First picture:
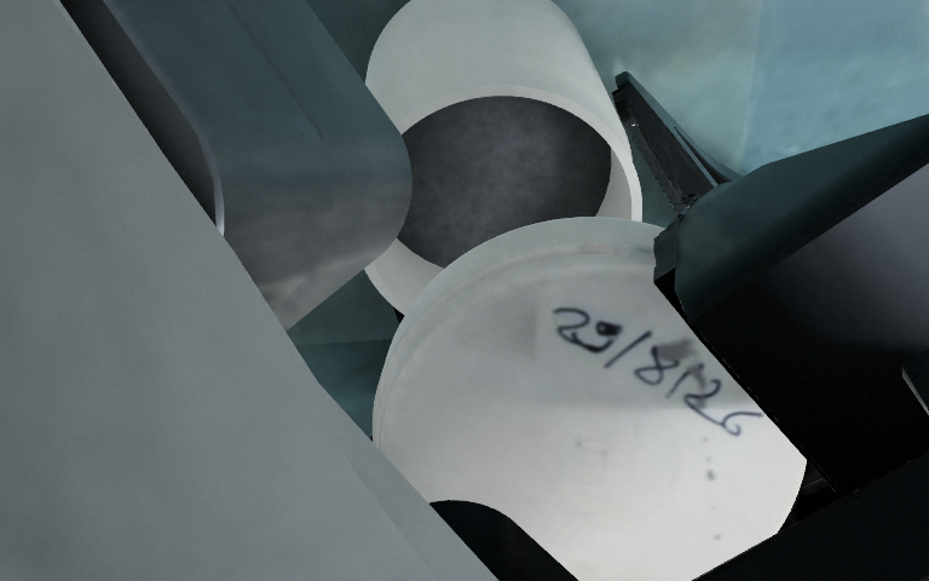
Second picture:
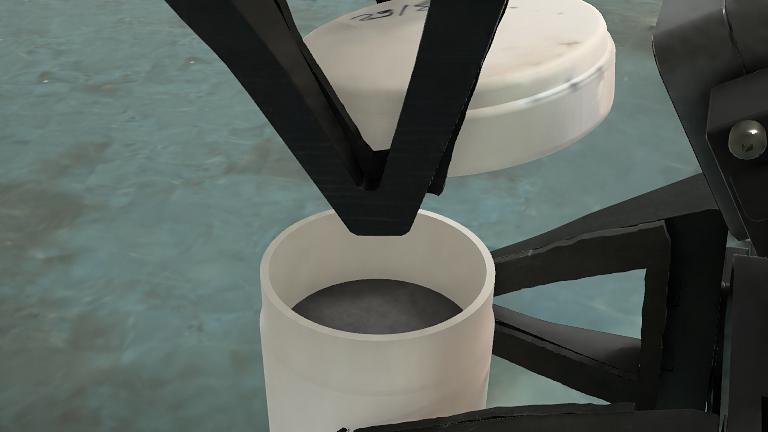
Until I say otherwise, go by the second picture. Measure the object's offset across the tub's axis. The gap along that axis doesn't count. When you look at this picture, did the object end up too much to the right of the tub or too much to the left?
right

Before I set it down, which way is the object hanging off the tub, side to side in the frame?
Right

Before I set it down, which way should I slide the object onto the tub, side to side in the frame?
Left

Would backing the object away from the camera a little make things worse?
No

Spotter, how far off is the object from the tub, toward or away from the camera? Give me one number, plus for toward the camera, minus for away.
+1.4 mm

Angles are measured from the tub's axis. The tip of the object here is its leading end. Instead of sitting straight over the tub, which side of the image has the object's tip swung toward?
Right

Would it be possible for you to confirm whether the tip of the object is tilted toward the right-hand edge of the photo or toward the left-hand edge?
It is tilted toward the right-hand edge.

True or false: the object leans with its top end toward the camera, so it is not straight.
False

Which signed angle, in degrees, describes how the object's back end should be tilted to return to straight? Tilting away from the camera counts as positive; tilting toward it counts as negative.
-2°
